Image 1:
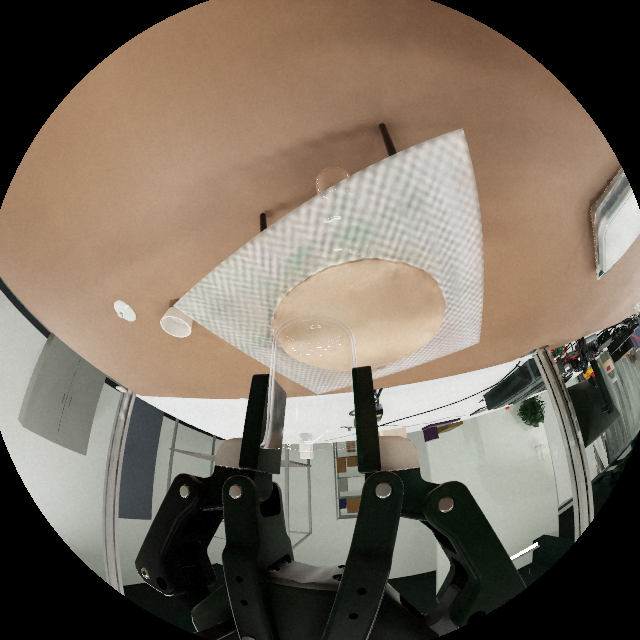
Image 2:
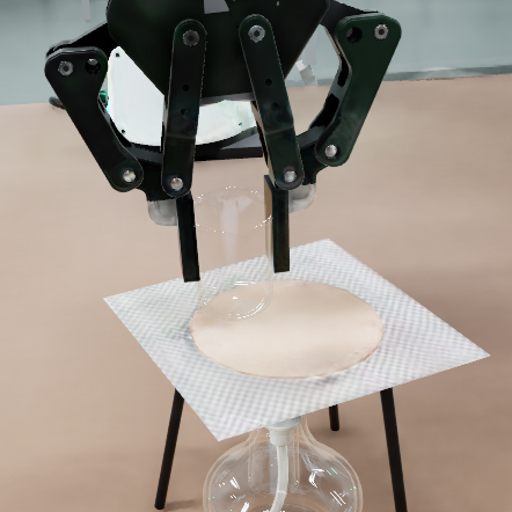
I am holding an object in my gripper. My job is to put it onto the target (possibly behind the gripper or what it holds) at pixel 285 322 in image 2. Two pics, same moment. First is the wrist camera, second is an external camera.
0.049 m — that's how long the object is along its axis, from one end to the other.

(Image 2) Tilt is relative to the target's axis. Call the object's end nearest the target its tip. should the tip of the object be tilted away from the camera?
no
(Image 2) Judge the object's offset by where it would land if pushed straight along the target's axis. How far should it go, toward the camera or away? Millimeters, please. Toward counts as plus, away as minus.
+9.7 mm
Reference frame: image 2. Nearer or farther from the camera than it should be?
farther
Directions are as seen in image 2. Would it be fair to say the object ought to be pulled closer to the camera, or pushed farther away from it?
pulled
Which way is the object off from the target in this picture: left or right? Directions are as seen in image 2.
left
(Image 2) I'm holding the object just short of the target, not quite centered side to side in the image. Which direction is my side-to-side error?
Leftward.
